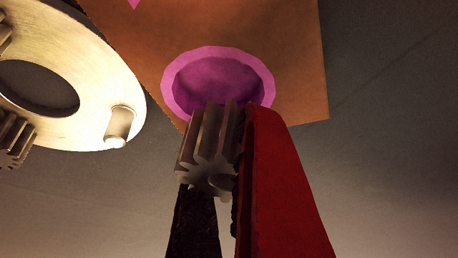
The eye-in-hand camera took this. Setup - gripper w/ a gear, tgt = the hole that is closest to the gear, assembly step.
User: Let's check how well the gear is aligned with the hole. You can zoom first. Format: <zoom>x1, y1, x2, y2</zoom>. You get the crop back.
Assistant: <zoom>120, 0, 370, 250</zoom>
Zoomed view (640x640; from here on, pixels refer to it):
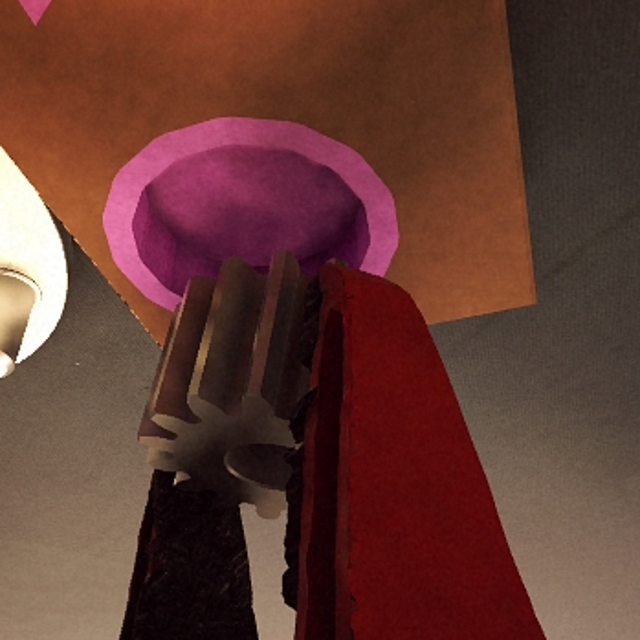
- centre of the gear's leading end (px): [297, 333]
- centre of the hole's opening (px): [251, 241]
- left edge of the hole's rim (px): [132, 238]
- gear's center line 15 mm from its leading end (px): [285, 409]
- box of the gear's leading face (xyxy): [178, 249, 422, 398]
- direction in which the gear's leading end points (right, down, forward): [0.15, -0.80, 0.58]
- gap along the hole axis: 24 mm
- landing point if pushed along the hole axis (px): [297, 233]
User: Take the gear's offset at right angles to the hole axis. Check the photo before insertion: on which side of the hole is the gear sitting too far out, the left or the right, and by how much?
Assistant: The right, 9 mm
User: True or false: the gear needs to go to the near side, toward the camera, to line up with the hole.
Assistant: False
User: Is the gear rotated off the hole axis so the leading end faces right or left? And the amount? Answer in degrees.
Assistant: 7° right
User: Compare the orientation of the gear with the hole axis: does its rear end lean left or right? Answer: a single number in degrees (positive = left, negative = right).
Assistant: 7
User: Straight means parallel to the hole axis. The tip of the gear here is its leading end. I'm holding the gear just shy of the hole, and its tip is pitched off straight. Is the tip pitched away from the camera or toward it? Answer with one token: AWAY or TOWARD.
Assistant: TOWARD
